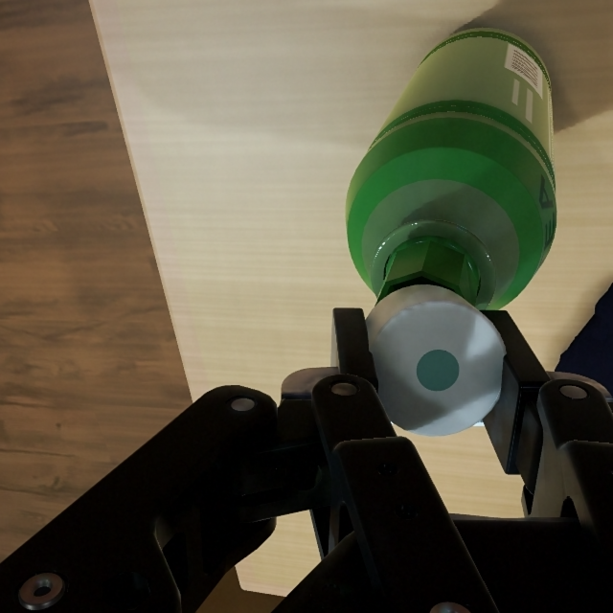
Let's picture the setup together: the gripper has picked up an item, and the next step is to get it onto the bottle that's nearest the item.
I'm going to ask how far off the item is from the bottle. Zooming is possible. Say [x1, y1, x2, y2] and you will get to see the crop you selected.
[230, 190, 500, 460]
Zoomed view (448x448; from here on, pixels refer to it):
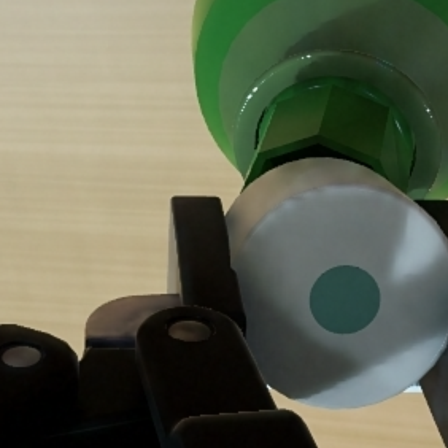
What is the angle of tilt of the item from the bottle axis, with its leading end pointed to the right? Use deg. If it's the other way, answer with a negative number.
-13
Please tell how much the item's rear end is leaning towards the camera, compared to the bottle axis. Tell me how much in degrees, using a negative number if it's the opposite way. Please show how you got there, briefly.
Leading end at (316, 259)
20 mm back along its center line: (343, 298)
If it were straight, that would be at (295, 344)
The difference has a component of 47.3 px nearer to the camera
At about 6.21 px/mm, that's 47.3 / 6.21 = 7.6 mm
Its rear end leans asin(7.6 / 20) = 22° that way, so its leading end points further from the camera
=> 22
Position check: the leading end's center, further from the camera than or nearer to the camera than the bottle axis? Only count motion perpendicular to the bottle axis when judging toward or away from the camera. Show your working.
Leading end at (316, 259), bottle at (318, 207)
Gap along the axis ≈ 9.8 mm
Pushed straight on, it lands at (325, 223)
Its miss has a component of 13.3 px further from the camera
Scale that way ≈ 5.64 px/mm
Offset = 13.3 / 5.64 = 2.4 mm
=> further
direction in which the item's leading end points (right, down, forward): [-0.01, -0.19, 0.98]
